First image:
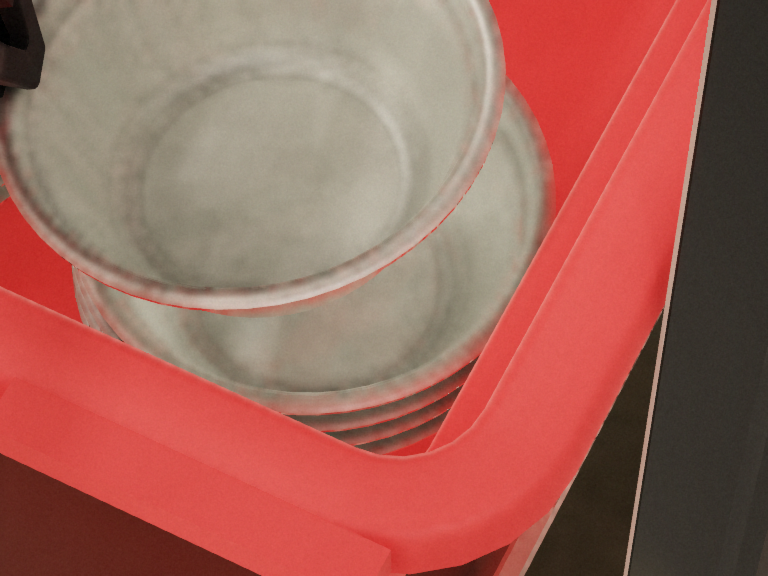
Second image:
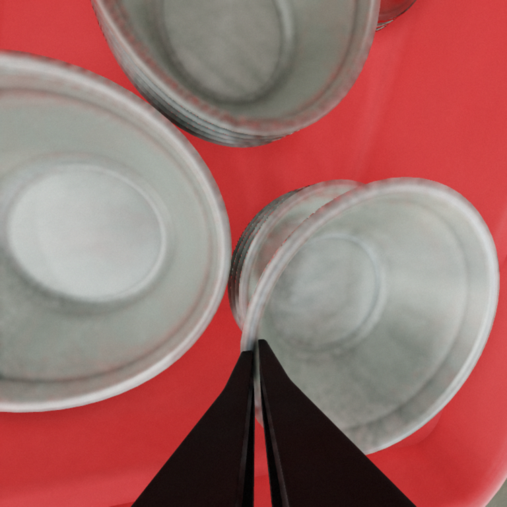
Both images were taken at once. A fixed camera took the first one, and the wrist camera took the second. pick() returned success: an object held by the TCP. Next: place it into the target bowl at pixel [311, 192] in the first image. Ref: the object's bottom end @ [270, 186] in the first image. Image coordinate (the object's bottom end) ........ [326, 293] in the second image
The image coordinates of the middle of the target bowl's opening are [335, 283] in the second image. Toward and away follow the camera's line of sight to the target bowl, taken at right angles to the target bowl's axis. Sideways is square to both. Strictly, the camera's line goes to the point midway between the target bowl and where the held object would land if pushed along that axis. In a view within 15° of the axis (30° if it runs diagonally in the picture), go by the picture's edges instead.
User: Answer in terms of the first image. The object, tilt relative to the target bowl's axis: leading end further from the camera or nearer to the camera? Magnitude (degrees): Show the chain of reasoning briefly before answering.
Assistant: If it were straight, the object would be seen about 31° from end-on
It's seen about 33° from end-on
Its rear end leans 33 - 31 = 2° further from the camera, so its leading end points nearer to the camera
Final answer: 2 deg nearer
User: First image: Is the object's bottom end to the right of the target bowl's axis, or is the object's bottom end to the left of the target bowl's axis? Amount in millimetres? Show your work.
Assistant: Leading end at [270, 186], target bowl at [311, 192]
Gap along the axis ≈ 6.0 mm
Pushed straight in, it lands at [271, 196]
Its miss has a component of 40.6 px to the left
Scale that way ≈ 3.31 px/mm
Offset = 40.6 / 3.31 = 12.3 mm
Final answer: 12.3 mm left
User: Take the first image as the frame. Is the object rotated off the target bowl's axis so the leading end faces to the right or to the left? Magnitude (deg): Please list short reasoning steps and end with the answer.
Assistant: Leading end at [270, 186]
50 mm back along its center line: [247, 92]
If it were straight, that would be at [262, 96]
The difference has a component of 14.2 px to the left
At about 3.5 px/mm, that's 14.2 / 3.5 = 4.1 mm
Its rear end leans asin(4.1 / 50) = 5° that way, so its leading end points to the right
Final answer: 5 deg right
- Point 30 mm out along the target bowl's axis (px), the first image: [308, 140]
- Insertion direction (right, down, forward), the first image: [0.01, 0.48, 0.87]
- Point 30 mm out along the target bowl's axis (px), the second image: [366, 299]
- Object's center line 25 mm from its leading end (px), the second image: [349, 308]
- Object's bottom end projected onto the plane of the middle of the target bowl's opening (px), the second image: [321, 290]
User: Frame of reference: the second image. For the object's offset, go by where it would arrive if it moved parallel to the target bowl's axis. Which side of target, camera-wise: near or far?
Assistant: Near.
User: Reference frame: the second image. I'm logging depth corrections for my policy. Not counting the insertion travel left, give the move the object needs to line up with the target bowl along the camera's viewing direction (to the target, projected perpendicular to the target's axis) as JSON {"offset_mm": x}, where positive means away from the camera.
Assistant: {"offset_mm": 8.1}
